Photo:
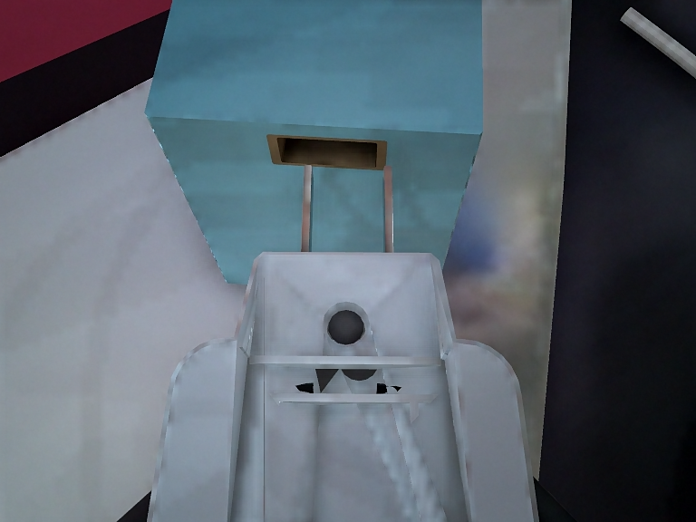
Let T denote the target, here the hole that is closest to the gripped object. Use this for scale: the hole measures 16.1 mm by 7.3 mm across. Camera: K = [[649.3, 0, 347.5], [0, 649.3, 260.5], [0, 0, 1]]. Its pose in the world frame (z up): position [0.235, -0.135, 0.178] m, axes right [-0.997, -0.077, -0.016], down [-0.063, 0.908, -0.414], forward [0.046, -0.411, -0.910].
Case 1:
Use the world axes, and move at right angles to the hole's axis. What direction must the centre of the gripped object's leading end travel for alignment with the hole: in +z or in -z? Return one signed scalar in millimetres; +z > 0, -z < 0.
0
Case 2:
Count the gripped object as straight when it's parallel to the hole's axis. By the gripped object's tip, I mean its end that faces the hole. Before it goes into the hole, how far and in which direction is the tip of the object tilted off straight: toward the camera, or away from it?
3° toward the camera
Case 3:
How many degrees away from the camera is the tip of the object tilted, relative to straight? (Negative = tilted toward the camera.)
-3°
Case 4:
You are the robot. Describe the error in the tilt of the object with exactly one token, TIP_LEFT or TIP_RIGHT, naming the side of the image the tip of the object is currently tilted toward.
TIP_LEFT
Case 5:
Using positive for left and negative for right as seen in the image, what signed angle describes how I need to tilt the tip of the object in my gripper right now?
-4°
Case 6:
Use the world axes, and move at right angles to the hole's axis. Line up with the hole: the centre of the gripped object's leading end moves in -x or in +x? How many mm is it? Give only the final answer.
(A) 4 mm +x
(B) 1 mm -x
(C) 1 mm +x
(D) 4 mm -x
A
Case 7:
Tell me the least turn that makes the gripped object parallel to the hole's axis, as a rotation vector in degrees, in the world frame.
[3, 0, -4]
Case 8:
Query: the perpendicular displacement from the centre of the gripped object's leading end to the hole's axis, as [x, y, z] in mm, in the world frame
[3.6, 0.0, -0.3]
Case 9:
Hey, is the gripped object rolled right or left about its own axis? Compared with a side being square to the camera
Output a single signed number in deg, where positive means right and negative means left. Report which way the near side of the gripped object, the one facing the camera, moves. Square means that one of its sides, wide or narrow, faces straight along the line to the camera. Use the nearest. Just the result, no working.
-1
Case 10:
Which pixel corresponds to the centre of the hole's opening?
[327, 153]
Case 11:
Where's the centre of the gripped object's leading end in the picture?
[348, 172]
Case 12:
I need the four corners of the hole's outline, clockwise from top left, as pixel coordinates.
[276, 137], [377, 142], [376, 167], [281, 162]
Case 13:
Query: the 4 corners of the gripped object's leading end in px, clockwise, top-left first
[303, 164], [392, 164], [390, 180], [306, 179]
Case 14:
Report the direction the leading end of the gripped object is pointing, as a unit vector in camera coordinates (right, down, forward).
[0.01, -0.93, 0.36]
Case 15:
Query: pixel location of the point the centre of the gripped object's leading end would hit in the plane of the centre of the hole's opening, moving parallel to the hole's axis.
[349, 153]
